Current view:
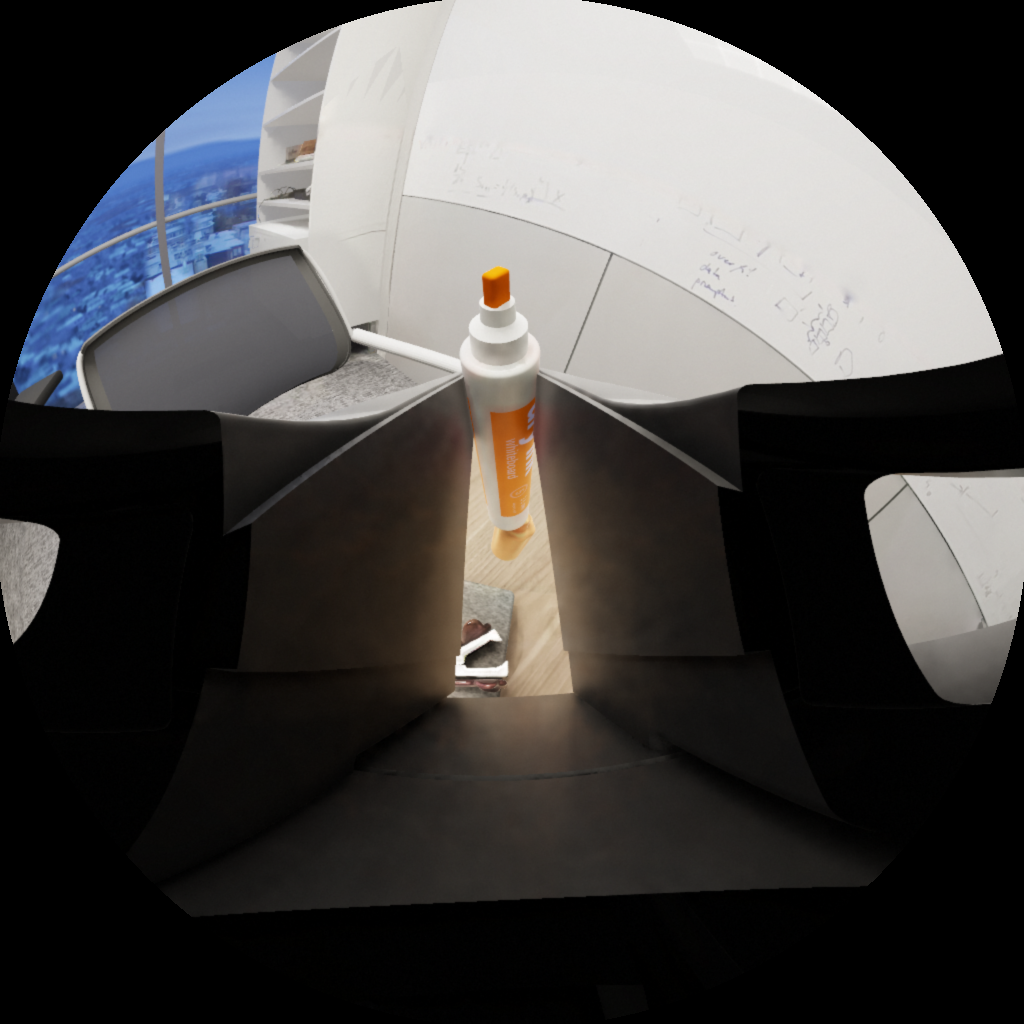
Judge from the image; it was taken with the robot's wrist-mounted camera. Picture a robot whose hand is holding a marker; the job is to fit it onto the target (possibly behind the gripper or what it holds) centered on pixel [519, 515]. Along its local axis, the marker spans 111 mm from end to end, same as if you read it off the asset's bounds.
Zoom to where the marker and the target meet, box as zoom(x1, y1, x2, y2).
zoom(430, 460, 550, 580)
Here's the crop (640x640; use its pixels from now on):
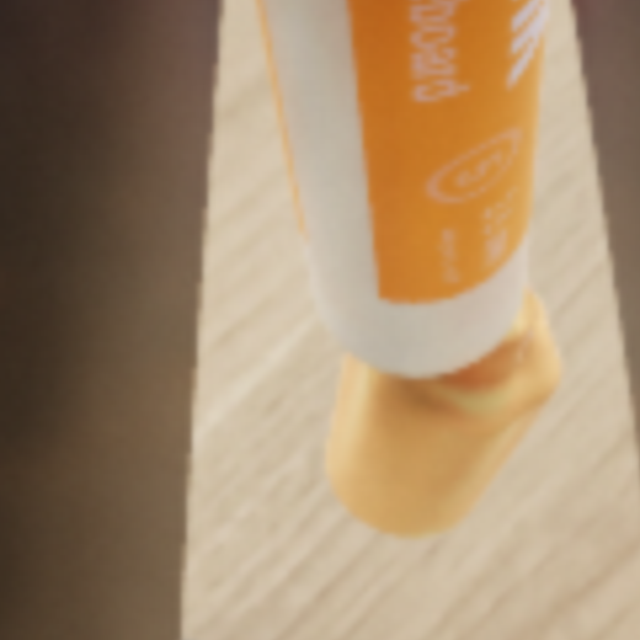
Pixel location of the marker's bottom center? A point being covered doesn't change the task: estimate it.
(418, 277)
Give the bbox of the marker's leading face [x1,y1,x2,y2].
[312, 180, 525, 378]
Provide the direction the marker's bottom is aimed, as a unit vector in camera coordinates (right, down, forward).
[0.01, 0.38, 0.92]
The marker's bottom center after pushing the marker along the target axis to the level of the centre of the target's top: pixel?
(400, 322)
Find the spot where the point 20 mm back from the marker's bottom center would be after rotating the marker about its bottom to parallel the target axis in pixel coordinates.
(481, 115)
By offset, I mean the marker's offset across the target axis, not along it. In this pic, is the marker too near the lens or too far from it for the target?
Too near
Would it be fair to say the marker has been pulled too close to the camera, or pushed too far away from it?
pulled
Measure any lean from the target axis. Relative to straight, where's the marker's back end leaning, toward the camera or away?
It's leaning toward the camera.
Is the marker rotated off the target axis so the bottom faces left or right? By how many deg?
9 degrees right
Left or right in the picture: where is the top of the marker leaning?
Left
